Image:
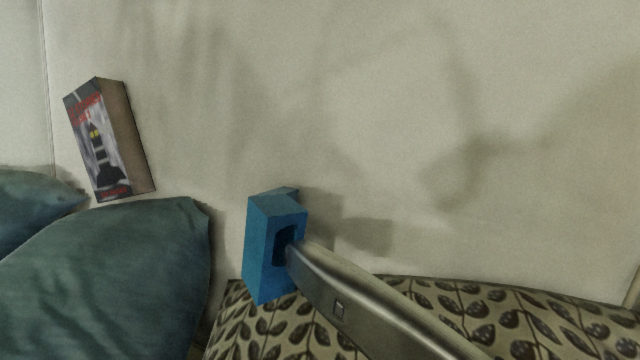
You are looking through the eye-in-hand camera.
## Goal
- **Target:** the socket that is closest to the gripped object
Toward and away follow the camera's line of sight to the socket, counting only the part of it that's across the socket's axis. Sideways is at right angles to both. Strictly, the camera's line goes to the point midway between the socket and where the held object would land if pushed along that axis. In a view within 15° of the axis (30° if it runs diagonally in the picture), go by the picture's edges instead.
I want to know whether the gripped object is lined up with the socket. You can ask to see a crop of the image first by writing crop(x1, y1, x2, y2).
crop(230, 130, 460, 360)
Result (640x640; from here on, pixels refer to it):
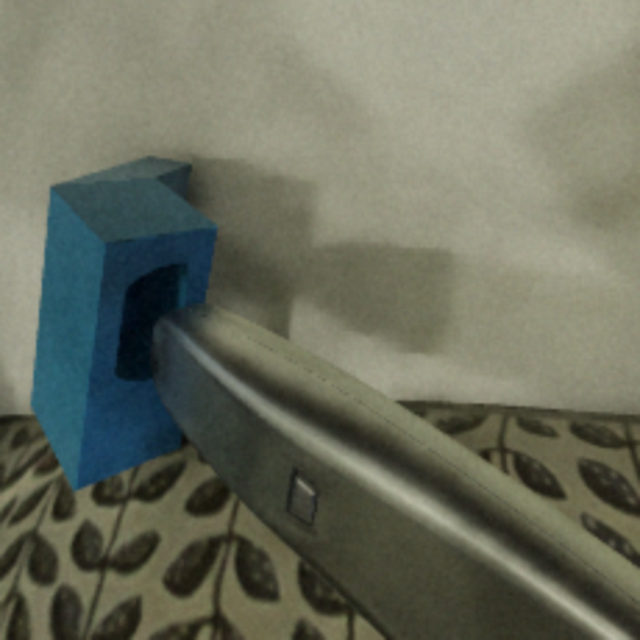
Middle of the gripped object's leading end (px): [163, 337]
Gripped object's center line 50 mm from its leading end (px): [271, 431]
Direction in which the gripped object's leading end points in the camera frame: [-0.66, -0.26, 0.70]
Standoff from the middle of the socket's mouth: 2.4 mm
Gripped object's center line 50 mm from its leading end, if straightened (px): [258, 446]
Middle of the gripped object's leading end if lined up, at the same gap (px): [155, 329]
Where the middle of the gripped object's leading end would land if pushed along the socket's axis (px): [160, 333]

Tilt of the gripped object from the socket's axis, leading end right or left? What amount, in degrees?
Left, 6 deg

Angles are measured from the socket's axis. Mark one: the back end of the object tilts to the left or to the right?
right

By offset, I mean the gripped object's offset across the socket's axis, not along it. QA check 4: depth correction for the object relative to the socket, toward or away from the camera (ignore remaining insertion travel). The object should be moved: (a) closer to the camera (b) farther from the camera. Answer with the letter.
a

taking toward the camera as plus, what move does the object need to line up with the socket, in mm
+5.0 mm
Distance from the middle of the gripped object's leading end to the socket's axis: 5.0 mm
